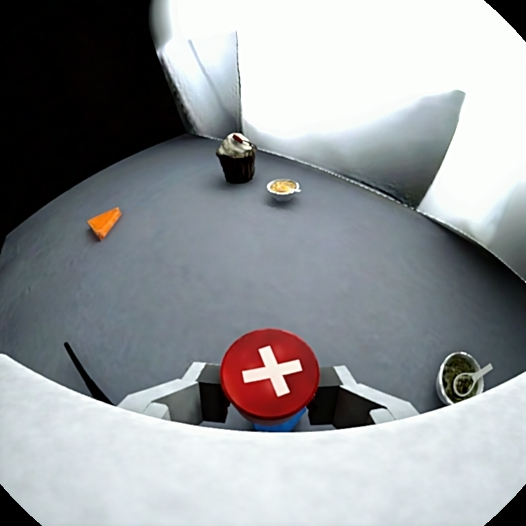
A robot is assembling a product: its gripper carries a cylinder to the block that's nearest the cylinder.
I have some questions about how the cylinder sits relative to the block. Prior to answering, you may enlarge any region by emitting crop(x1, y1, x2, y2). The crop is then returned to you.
crop(210, 340, 320, 450)
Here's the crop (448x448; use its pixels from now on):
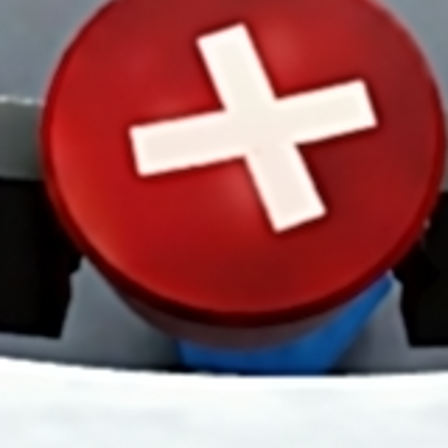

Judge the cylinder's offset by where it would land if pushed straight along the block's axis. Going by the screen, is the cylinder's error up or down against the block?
The error is up on the screen.

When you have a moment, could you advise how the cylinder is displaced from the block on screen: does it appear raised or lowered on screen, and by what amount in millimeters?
Raised, 2.6 mm

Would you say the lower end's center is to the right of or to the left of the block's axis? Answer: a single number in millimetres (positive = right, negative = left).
-2.2

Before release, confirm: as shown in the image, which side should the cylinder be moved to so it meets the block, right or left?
Right

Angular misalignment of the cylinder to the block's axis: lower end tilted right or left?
left

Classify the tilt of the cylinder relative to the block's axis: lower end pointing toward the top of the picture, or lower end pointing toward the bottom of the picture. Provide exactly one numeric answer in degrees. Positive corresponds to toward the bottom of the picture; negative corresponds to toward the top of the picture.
0.0
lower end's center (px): [238, 209]
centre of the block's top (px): [266, 271]
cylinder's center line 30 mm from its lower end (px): [244, 129]
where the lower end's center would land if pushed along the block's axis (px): [249, 253]
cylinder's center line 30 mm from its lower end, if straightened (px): [217, 129]
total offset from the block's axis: 3.4 mm
